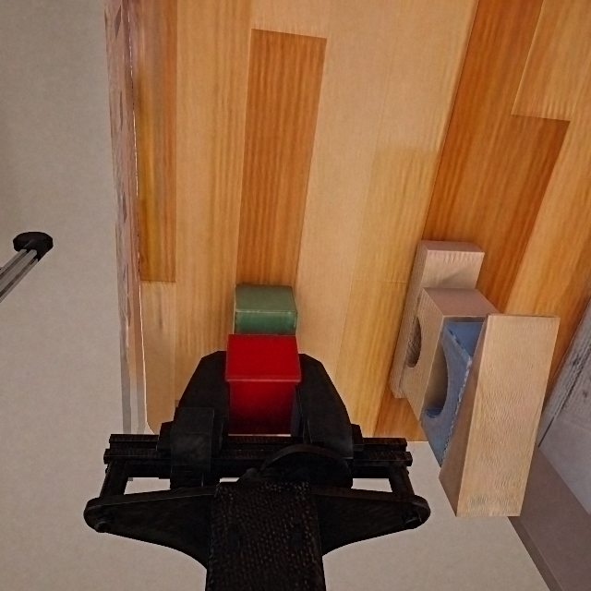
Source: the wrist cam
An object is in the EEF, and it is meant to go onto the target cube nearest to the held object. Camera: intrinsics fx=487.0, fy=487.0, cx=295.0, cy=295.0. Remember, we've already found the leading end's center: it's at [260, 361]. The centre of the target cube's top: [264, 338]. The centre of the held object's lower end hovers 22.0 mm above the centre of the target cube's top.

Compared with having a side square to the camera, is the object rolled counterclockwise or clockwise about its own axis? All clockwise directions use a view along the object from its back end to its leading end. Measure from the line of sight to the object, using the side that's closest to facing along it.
clockwise

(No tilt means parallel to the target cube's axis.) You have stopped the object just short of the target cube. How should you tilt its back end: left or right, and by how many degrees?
Right, 2°

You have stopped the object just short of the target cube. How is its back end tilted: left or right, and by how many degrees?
Left, 2°

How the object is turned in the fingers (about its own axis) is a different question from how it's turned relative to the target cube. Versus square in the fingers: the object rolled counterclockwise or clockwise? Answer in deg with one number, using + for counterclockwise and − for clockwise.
0

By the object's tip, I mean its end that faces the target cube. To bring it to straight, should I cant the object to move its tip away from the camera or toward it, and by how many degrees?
Tip away from the camera, 3°

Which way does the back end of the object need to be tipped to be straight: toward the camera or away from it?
The back end needs to be tipped toward the camera.

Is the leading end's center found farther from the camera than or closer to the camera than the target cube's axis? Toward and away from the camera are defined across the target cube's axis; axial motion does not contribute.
closer

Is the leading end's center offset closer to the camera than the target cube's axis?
yes

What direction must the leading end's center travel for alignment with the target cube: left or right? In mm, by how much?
3 mm right

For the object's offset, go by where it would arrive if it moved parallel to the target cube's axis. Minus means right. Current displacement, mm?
3 mm

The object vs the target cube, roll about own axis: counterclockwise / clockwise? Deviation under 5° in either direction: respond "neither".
neither
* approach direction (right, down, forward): [-0.11, -0.45, 0.89]
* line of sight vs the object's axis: 38°
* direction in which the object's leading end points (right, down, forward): [-0.08, -0.51, 0.86]
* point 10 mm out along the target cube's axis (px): [265, 350]
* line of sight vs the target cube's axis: 32°
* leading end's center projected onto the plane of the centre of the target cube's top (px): [258, 334]
